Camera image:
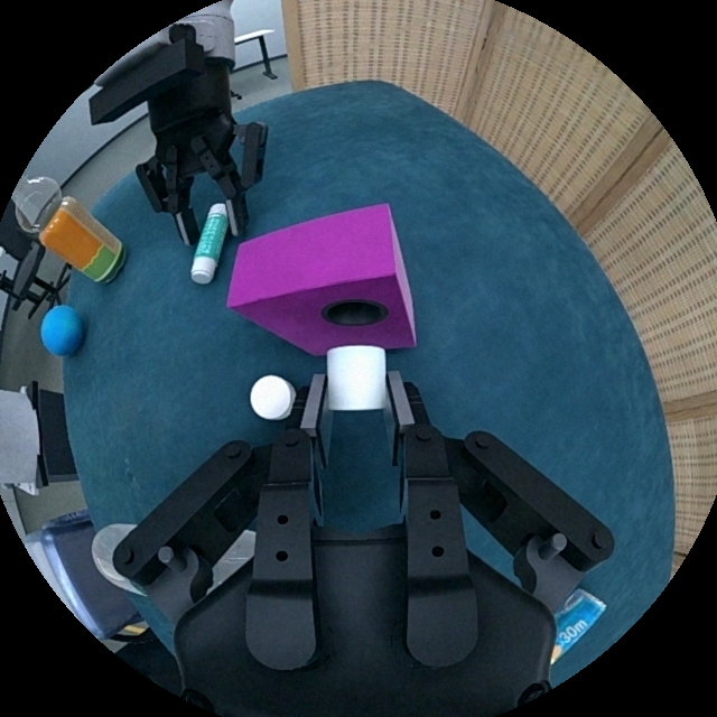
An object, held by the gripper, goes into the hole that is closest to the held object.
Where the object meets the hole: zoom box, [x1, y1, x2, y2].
[260, 250, 430, 420]
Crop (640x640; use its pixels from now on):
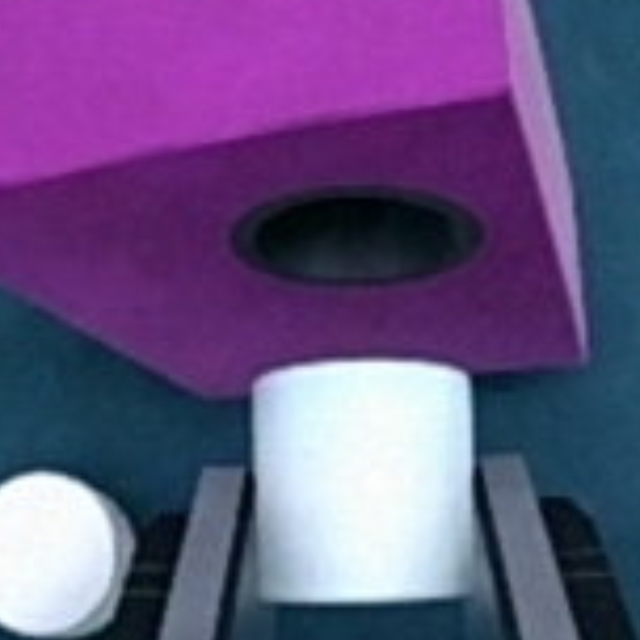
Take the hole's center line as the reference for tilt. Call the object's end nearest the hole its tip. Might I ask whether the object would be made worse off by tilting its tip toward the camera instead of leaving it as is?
Yes
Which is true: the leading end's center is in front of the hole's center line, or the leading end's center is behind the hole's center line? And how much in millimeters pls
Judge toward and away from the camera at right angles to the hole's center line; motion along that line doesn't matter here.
1.6 mm in front
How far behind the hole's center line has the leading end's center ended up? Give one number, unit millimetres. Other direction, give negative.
-1.6
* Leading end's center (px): [361, 383]
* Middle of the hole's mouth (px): [356, 242]
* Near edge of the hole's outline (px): [355, 196]
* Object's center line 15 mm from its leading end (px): [364, 511]
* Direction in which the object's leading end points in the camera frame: [-0.03, -0.99, 0.17]
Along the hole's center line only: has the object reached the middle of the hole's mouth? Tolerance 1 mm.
No
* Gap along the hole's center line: 18.7 mm
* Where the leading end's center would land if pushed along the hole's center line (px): [358, 237]
